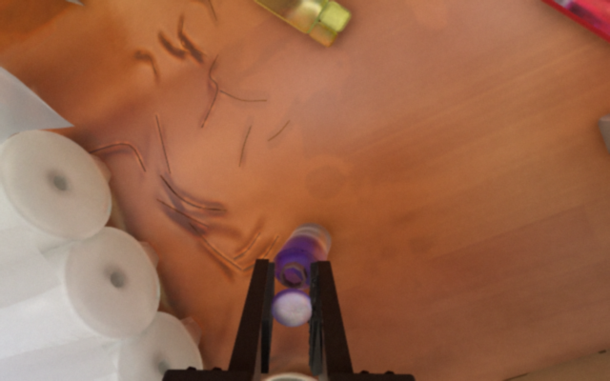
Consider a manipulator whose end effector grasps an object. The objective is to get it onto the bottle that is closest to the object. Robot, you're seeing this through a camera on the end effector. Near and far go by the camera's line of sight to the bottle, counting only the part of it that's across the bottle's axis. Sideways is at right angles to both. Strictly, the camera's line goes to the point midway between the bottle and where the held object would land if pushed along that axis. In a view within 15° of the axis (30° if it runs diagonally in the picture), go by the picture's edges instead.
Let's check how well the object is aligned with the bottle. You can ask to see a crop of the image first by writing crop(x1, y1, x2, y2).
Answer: crop(250, 240, 350, 340)
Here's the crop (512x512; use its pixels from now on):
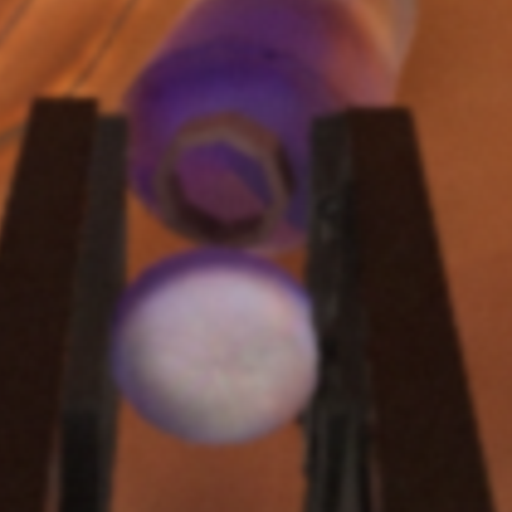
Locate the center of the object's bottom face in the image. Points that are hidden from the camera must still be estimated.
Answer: x=216, y=324
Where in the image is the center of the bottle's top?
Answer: x=219, y=191
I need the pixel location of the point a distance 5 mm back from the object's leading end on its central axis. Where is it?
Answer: x=216, y=354
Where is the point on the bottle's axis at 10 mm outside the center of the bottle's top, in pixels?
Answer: x=194, y=241
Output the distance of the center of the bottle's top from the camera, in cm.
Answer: 20.7 cm
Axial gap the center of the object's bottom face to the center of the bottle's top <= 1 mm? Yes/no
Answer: No
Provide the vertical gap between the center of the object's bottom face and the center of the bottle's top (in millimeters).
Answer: 19 mm
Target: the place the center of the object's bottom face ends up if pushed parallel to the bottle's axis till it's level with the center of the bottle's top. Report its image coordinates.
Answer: x=260, y=223
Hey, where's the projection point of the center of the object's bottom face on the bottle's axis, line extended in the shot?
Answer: x=171, y=289
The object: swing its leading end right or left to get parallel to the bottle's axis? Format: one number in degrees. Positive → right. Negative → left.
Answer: 11
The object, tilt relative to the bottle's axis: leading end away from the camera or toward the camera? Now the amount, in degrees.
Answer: Away, 6 deg
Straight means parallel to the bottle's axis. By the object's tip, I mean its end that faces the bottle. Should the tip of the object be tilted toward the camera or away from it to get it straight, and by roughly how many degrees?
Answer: Toward the camera, 6°
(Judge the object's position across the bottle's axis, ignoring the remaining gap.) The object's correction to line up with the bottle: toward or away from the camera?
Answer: Toward
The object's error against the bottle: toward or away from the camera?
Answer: Away
